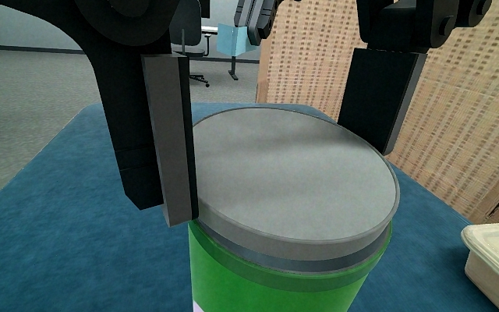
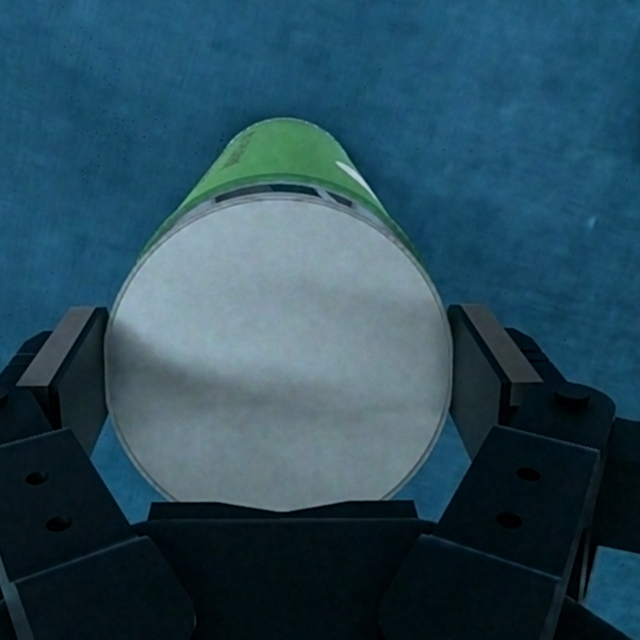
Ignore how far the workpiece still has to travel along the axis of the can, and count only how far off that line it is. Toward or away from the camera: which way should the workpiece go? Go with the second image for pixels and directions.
Toward the camera

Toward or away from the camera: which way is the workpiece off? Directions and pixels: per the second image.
Away from the camera

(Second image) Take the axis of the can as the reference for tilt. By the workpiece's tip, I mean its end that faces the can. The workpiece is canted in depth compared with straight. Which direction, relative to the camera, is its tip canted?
Away from the camera

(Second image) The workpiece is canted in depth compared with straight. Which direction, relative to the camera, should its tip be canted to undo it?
Toward the camera
